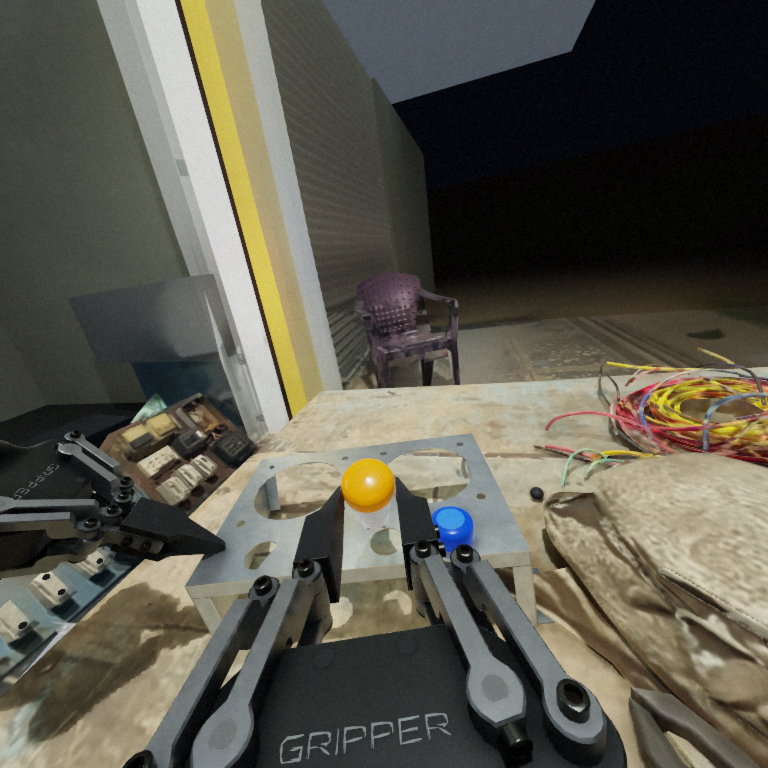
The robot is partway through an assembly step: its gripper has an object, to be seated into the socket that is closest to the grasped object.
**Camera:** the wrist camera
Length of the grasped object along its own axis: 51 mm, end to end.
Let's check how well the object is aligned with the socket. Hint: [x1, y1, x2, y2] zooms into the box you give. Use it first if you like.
[260, 400, 450, 590]
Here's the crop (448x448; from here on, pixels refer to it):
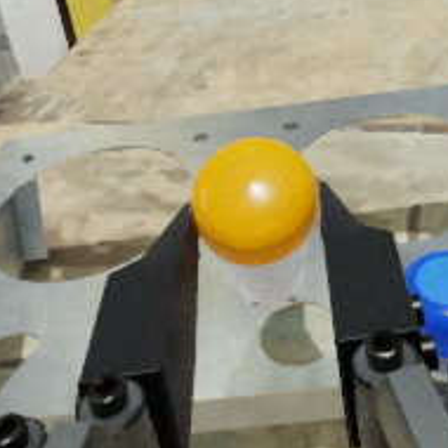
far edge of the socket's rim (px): (293, 302)
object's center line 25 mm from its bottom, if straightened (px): (258, 204)
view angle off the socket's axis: 44°
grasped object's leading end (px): (273, 283)
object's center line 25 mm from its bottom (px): (263, 238)
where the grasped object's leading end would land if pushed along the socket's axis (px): (283, 337)
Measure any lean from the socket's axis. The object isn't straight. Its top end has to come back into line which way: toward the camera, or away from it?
away
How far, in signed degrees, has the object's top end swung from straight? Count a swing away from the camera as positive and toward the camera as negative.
-24°
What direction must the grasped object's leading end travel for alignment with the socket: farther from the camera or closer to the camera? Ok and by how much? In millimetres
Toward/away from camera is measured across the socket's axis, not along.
0.3 mm farther
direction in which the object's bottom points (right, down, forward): [0.08, 0.71, 0.70]
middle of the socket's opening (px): (299, 332)
